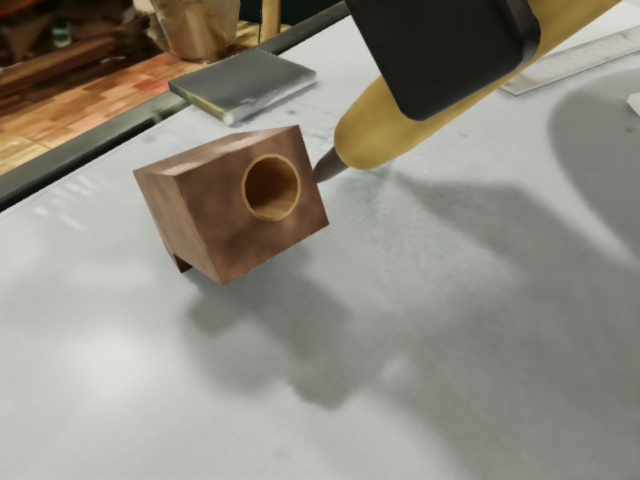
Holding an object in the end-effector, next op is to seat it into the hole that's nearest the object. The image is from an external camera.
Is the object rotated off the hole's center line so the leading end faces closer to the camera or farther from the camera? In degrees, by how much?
Farther, 4 degrees

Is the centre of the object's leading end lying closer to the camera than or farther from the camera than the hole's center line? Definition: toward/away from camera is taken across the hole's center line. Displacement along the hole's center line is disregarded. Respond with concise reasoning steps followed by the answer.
Leading end at (315, 177), hole at (272, 187)
Gap along the axis ≈ 9.6 mm
Pushed straight in, it lands at (297, 176)
Its miss has a component of 23.7 px farther from the camera
Scale that way ≈ 2.99 px/mm
Offset = 23.7 / 2.99 = 7.9 mm
Final answer: Farther

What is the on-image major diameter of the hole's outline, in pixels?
61 px

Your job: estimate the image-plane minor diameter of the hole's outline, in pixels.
52 px

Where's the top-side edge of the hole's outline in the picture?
(274, 157)

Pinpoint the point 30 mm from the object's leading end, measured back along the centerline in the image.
(386, 121)

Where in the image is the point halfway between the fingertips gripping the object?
(492, 76)

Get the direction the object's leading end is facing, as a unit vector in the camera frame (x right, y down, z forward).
[-0.51, 0.27, 0.82]

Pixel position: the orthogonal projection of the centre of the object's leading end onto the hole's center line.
(290, 189)
